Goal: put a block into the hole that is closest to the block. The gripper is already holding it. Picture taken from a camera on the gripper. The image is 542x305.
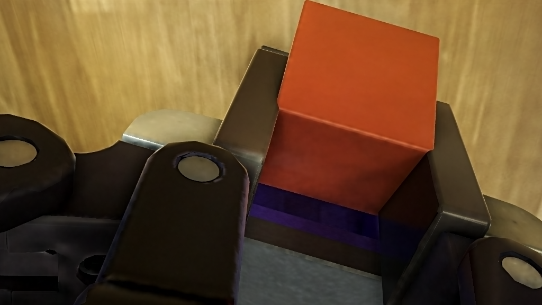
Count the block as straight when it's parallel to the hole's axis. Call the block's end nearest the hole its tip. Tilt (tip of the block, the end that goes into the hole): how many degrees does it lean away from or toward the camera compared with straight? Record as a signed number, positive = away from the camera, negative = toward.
24°
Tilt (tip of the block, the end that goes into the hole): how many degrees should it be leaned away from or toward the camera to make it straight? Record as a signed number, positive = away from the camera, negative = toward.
-24°
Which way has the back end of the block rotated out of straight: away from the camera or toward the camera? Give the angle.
Toward the camera, 24°
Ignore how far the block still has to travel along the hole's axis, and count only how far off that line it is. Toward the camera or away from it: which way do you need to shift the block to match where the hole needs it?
Away
